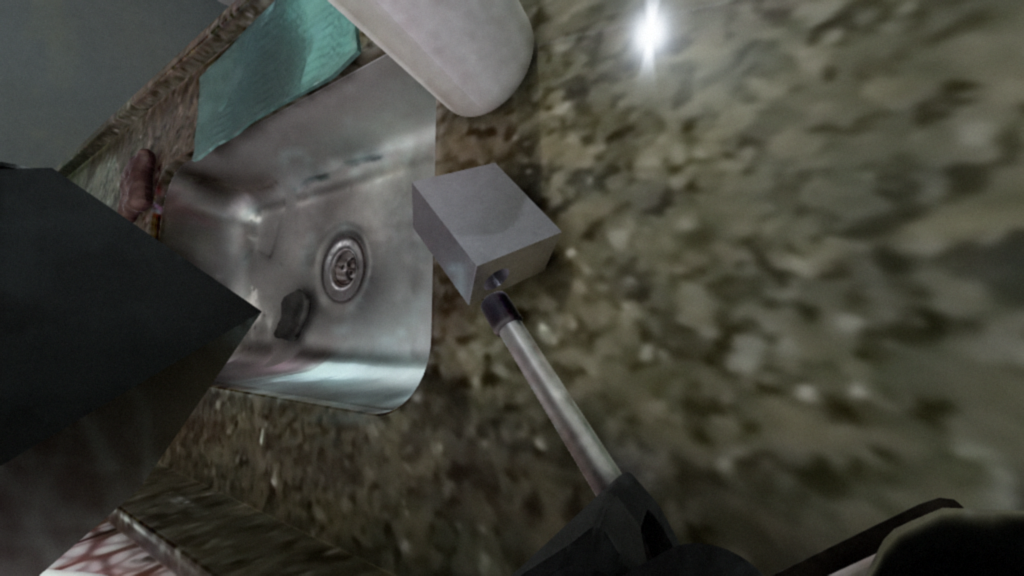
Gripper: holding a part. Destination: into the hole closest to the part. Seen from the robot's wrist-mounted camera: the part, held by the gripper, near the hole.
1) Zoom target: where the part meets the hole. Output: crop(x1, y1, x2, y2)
crop(420, 230, 590, 400)
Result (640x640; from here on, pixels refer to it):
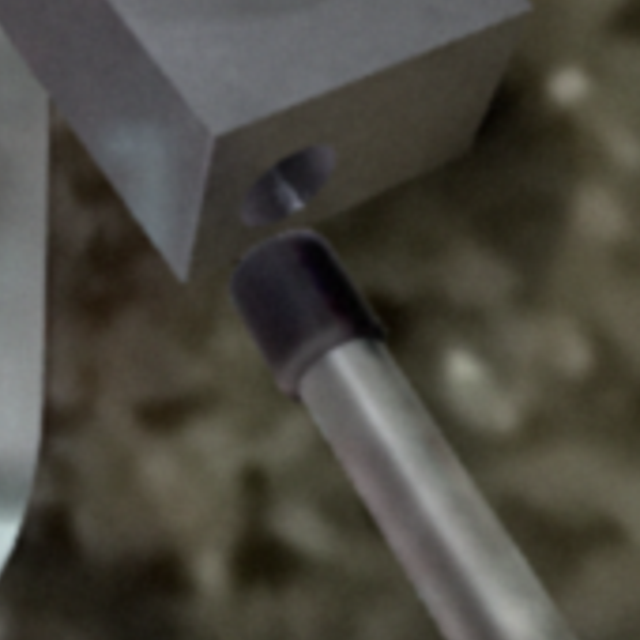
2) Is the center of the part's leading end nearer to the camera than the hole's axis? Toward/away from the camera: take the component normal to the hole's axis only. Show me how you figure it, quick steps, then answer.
Leading end at [276, 265], hole at [289, 186]
Gap along the axis ≈ 9.0 mm
Pushed straight in, it lands at [237, 213]
Its miss has a component of 9.9 px nearer to the camera
Scale that way ≈ 3.4 px/mm
Offset = 9.9 / 3.4 = 2.9 mm
So: Yes
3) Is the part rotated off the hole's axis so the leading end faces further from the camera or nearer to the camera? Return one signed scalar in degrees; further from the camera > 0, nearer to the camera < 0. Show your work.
If it were straight, the part would be seen about 67° from end-on
It's seen about 57° from end-on
Its tail end leans 67 - 57 = 10° nearer to the camera, so its leading end points further from the camera
So: 10
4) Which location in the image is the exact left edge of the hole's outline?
[243, 221]
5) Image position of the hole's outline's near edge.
[274, 165]
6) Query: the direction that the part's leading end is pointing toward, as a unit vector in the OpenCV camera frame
[-0.46, -0.69, 0.55]
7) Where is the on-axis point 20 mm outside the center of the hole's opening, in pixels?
[380, 302]
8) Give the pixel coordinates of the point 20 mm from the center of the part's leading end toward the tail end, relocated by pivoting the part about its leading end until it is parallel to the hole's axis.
[370, 390]
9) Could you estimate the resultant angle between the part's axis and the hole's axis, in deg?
12°
